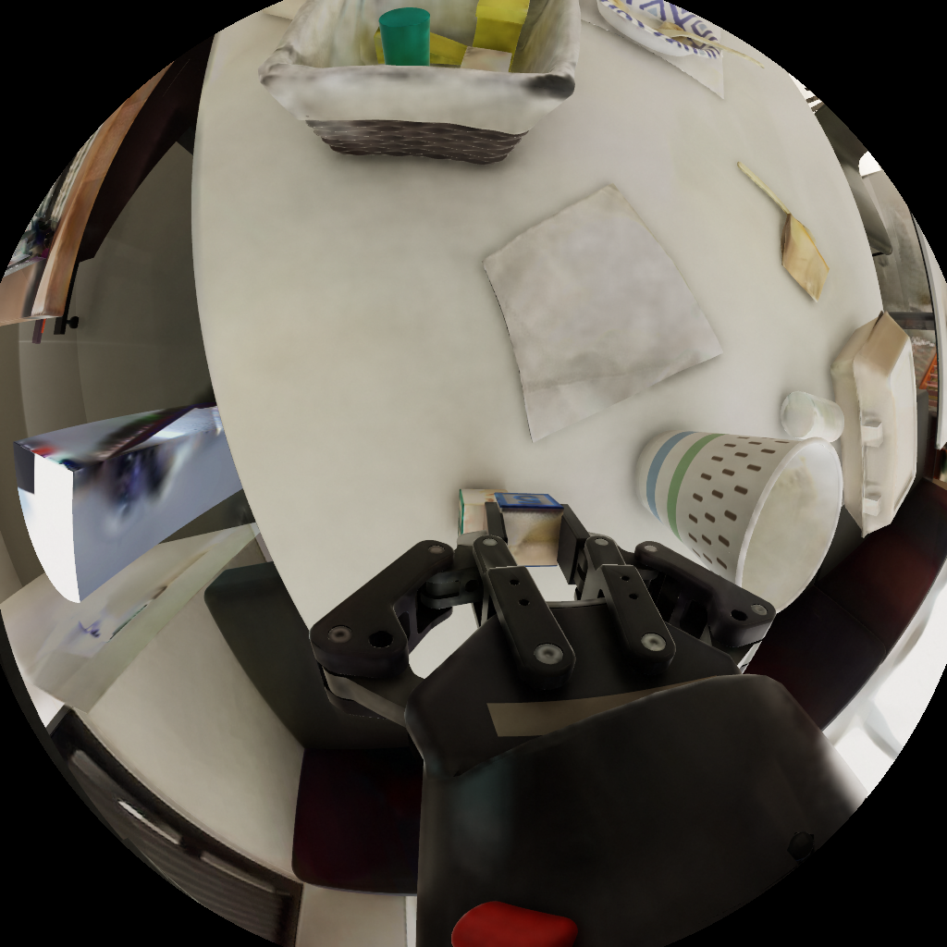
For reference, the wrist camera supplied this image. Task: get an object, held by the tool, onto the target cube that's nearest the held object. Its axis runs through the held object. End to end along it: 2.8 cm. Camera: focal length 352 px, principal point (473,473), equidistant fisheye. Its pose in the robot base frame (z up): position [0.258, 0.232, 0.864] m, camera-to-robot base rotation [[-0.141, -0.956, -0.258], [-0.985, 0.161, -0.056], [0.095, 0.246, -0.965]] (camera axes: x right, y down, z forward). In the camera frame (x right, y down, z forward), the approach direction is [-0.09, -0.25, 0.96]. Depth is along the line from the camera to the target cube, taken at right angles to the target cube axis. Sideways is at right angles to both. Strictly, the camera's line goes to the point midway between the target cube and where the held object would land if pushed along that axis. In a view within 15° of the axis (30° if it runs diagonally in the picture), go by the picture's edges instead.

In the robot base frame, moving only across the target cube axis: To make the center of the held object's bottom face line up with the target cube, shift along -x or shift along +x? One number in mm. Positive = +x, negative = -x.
-5
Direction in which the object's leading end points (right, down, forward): [-0.04, -0.15, 0.99]
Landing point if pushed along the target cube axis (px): (518,516)
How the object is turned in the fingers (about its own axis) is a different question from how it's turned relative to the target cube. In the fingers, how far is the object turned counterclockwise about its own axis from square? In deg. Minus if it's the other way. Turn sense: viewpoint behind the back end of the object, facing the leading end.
+0.1
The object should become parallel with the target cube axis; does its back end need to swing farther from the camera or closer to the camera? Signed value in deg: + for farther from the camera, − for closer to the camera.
+6.5
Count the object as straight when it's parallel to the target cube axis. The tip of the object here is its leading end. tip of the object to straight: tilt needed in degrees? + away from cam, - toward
-6.5°
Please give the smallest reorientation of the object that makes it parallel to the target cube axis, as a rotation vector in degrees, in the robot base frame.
[3, -6, 0]
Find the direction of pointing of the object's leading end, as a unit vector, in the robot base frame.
[-0.11, -0.04, -0.99]
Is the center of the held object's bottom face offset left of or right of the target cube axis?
Right
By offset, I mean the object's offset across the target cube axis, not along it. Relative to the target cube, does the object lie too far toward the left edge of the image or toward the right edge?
It lies too far toward the right edge.
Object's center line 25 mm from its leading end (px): (528,535)
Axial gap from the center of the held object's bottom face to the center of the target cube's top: 4 mm
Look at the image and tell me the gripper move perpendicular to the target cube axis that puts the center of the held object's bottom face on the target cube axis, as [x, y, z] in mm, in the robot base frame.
[-4.7, 16.5, 0.0]
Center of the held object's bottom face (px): (519,519)
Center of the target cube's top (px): (488,530)
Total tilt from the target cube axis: 6.6°
